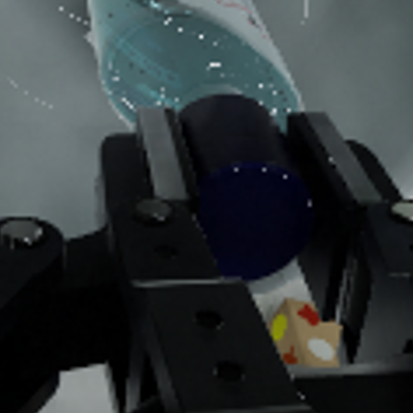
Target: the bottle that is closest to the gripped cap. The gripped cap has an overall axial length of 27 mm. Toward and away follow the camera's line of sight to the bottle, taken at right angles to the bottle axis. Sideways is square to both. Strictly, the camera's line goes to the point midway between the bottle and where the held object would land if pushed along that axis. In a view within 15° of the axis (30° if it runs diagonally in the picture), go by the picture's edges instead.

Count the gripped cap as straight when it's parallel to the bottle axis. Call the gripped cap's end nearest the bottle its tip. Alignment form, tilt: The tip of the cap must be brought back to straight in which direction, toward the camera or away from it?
The tip must be brought back 5° toward the camera.
